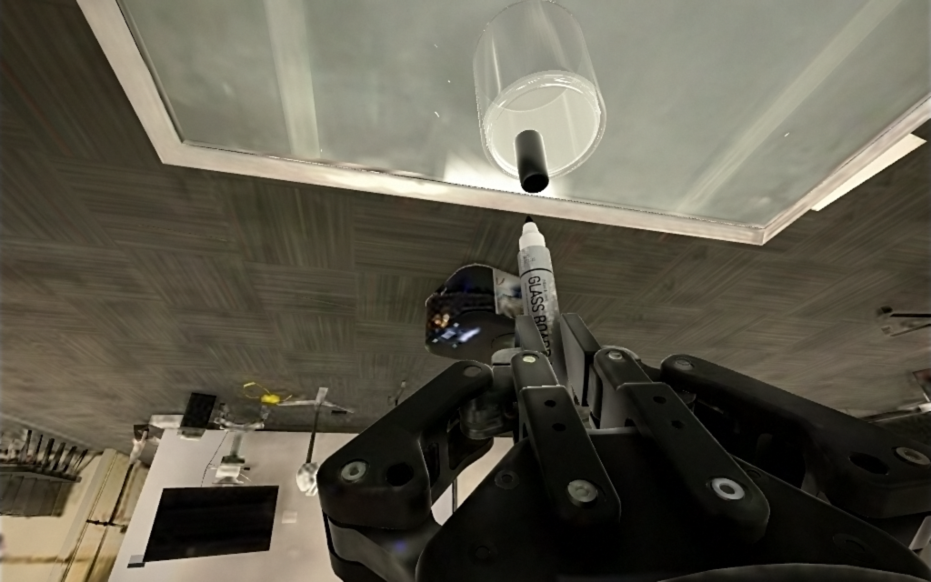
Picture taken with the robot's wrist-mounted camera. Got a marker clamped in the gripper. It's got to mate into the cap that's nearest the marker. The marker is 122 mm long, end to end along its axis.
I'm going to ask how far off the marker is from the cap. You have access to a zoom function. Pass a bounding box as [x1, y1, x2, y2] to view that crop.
[460, 120, 620, 280]
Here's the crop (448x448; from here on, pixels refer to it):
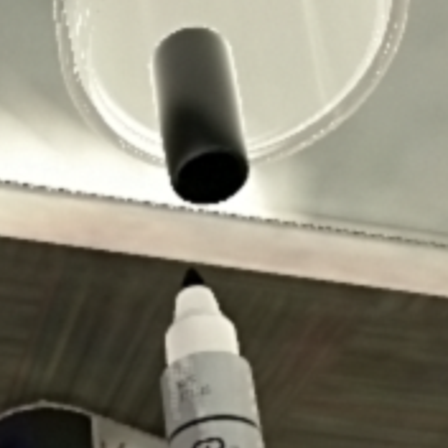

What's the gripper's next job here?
Tilt the marker's back end 2.8° towards the camera, pivoting on its leading end. Shift the marker 6.3 mm right and 7.0 mm away from the camera. Then guide it straight in.

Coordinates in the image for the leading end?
[190, 269]

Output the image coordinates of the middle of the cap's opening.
[209, 177]

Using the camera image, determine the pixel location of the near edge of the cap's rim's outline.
[206, 152]

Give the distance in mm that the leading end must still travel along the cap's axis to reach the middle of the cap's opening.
30.1 mm

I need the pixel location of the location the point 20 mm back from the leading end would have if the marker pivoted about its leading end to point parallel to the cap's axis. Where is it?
[203, 354]

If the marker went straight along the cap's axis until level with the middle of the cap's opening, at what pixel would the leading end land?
[174, 158]

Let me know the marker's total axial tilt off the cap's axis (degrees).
2.9
